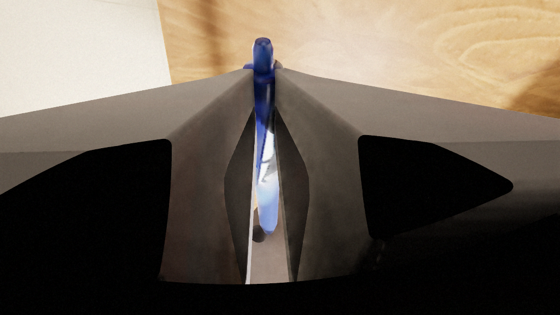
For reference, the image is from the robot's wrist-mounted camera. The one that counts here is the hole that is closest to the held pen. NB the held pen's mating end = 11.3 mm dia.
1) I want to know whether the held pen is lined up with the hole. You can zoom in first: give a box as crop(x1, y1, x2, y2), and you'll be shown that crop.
crop(220, 180, 320, 280)
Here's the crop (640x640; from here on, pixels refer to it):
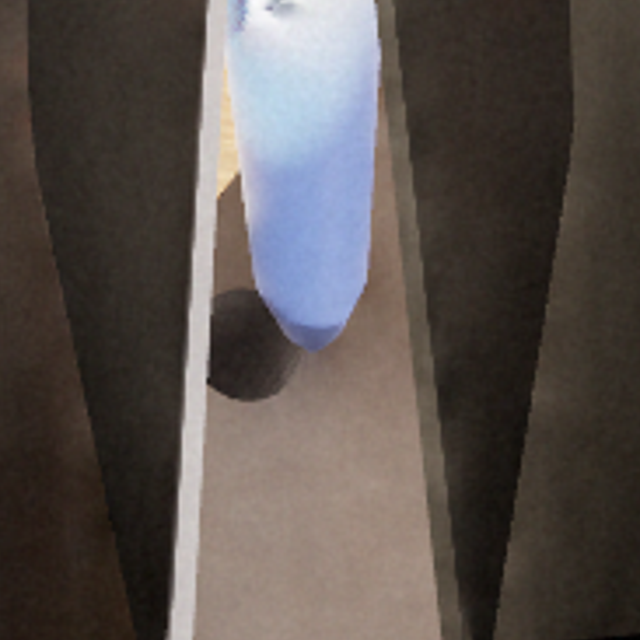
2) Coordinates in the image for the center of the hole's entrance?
[246, 343]
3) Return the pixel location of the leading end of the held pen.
[313, 341]
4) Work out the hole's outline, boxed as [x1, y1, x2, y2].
[189, 288, 302, 401]
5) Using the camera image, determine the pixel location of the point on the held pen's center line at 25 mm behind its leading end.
[310, 251]
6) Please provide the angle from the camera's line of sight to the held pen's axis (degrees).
19°
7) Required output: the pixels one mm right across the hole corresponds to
9.2
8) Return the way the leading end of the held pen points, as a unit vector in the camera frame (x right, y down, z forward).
[-0.02, 0.58, 0.81]
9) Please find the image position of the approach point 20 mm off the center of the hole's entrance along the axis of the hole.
[290, 269]
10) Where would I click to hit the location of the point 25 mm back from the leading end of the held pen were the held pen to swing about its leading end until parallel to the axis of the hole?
[376, 247]
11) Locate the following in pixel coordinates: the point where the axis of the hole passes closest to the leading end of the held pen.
[247, 342]
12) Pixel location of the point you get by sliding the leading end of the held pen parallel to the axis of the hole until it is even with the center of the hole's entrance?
[312, 343]
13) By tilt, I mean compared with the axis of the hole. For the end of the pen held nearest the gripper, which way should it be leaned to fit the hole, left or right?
right
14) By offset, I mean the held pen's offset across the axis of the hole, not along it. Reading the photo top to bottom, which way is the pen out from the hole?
Toward the top
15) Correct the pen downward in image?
Yes
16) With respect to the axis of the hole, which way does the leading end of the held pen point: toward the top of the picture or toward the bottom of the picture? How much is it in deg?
Up, 2°
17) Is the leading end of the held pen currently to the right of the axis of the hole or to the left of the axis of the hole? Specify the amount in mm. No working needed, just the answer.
Right, 7.2 mm
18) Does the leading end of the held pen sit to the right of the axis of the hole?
Yes
